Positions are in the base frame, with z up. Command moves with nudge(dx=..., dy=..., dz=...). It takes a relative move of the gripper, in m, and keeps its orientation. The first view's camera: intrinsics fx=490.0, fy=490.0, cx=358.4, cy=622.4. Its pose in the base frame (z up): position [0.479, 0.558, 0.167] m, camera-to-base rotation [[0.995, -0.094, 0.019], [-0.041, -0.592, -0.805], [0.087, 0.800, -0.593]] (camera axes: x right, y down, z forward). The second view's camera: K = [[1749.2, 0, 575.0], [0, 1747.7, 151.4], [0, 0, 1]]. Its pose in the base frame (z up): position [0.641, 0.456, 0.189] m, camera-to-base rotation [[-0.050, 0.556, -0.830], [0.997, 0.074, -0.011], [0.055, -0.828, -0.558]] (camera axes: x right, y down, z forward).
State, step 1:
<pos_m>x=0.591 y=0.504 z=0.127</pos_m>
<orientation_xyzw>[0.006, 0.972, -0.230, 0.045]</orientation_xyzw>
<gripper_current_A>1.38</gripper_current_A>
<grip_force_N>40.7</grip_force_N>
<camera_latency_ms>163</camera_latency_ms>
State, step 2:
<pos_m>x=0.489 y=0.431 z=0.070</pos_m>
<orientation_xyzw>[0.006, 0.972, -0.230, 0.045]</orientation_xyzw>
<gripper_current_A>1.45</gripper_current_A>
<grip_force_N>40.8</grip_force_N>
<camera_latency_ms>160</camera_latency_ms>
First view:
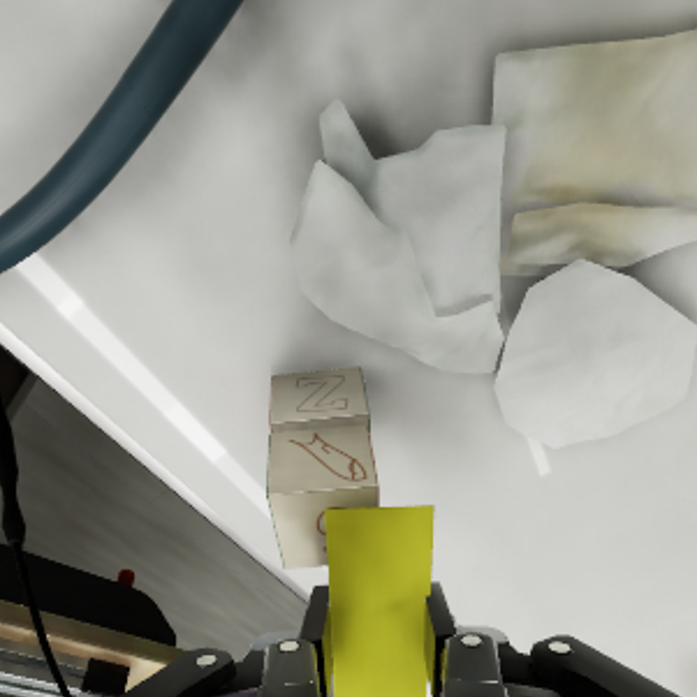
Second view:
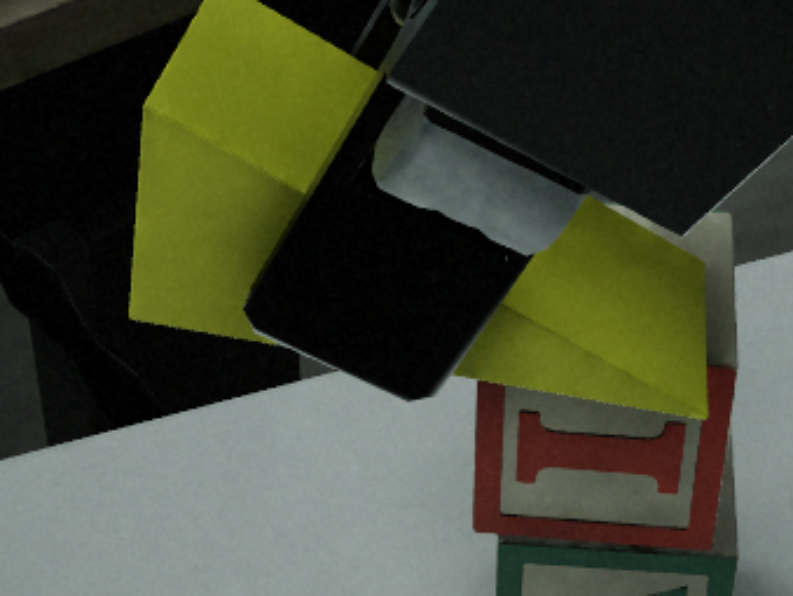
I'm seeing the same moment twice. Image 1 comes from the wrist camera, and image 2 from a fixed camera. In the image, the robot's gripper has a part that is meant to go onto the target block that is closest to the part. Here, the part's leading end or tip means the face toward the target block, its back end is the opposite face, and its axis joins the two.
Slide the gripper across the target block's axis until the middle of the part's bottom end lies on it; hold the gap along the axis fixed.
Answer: nudge(dx=-0.014, dy=0.020, dz=0.000)

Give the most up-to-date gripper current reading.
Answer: 1.45 A
